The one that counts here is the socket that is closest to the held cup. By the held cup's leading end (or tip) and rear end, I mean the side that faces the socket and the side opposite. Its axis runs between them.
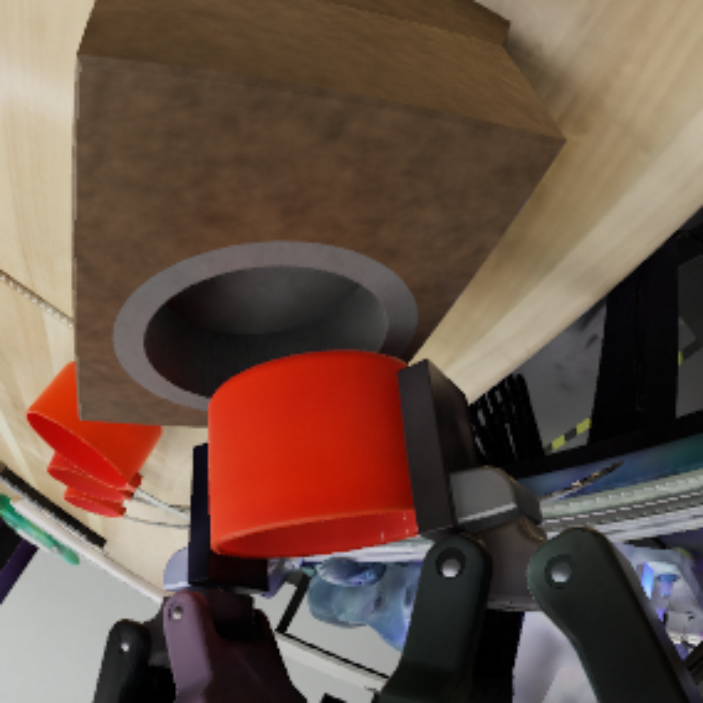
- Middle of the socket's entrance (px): x=266, y=345
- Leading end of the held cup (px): x=313, y=393
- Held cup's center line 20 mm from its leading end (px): x=324, y=473
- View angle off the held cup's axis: 68°
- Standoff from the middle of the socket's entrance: 4.4 mm
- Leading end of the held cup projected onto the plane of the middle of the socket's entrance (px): x=311, y=378
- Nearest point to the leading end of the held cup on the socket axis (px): x=268, y=362
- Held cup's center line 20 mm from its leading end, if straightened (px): x=324, y=471
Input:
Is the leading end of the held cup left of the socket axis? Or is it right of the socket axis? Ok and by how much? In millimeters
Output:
9.2 mm right
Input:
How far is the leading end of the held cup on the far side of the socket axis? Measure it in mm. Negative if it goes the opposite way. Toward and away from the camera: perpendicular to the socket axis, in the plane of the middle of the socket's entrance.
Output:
17.2
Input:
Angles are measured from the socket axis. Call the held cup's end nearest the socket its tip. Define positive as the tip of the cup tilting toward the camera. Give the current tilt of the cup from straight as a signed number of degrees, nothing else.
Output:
5
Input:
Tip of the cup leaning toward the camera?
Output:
Yes
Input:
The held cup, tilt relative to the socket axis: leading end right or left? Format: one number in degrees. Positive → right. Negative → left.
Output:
0
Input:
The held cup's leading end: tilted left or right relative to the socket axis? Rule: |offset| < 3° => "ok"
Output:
ok
